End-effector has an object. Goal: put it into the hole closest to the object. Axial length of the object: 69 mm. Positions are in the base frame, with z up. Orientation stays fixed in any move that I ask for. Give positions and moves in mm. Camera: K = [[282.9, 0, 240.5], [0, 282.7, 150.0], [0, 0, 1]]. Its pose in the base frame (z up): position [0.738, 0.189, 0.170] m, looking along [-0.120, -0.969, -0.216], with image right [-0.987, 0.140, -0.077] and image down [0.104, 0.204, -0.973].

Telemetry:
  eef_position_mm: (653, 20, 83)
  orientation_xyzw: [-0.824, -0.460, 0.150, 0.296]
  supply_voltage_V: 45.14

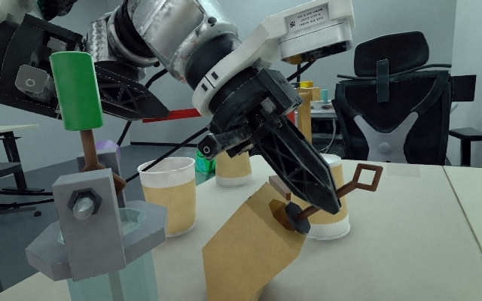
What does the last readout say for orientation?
[-0.824, -0.460, 0.150, 0.296]
